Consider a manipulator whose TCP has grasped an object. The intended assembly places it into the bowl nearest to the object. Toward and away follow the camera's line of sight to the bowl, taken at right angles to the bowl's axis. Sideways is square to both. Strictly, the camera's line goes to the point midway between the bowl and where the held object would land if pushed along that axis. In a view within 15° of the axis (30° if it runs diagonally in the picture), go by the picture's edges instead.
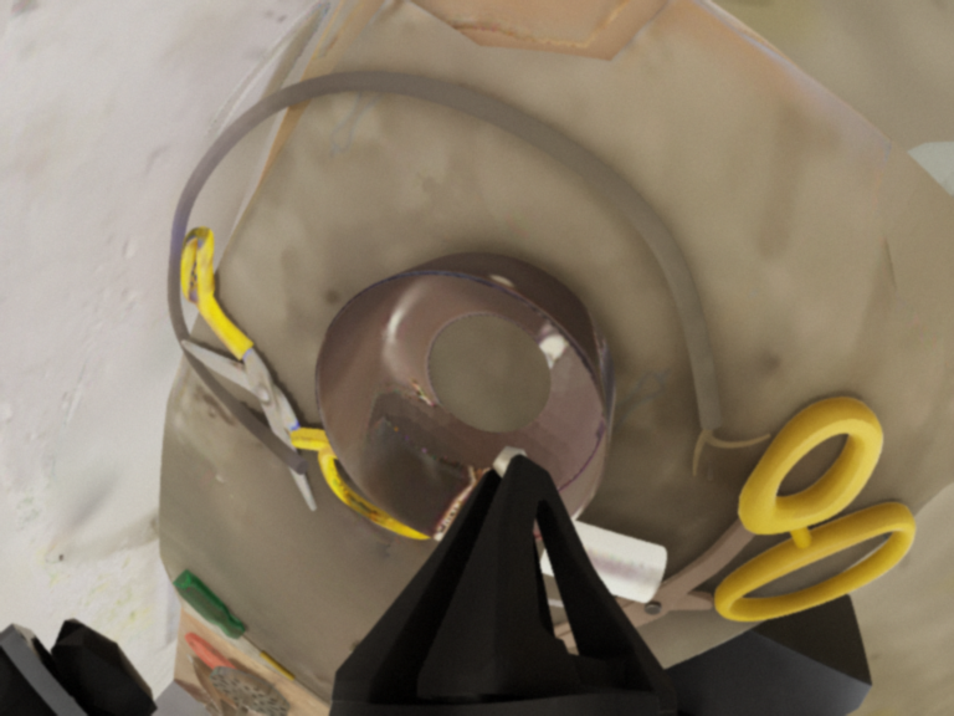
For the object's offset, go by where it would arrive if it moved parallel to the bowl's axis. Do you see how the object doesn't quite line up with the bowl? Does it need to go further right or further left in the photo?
It needs to go further left.

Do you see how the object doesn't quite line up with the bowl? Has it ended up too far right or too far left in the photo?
It's ended up too far right.
